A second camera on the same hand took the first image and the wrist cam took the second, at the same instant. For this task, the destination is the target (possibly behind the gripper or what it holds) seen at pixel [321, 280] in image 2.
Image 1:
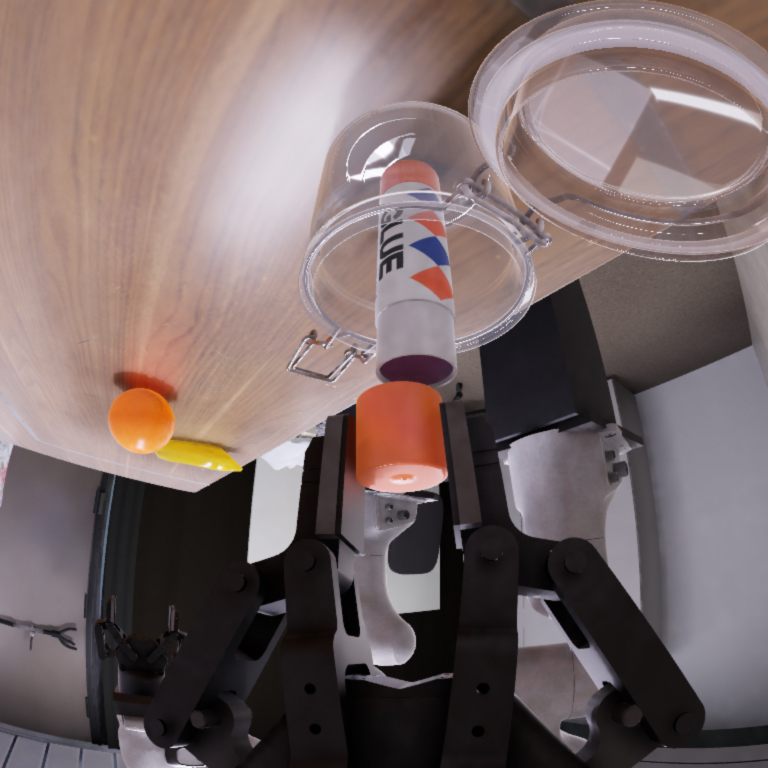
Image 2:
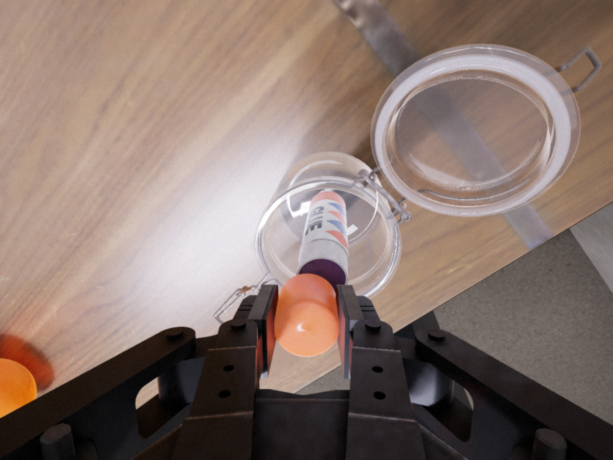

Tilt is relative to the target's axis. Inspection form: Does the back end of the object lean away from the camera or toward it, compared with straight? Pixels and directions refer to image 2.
The back end leans 8° toward the camera.
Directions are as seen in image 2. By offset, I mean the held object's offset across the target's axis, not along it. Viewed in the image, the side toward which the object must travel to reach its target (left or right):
Right
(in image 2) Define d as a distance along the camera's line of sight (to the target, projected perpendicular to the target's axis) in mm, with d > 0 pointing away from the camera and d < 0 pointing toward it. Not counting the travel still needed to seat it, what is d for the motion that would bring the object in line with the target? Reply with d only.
-7.2
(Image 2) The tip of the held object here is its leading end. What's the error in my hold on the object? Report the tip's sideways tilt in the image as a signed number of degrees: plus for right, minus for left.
-3°
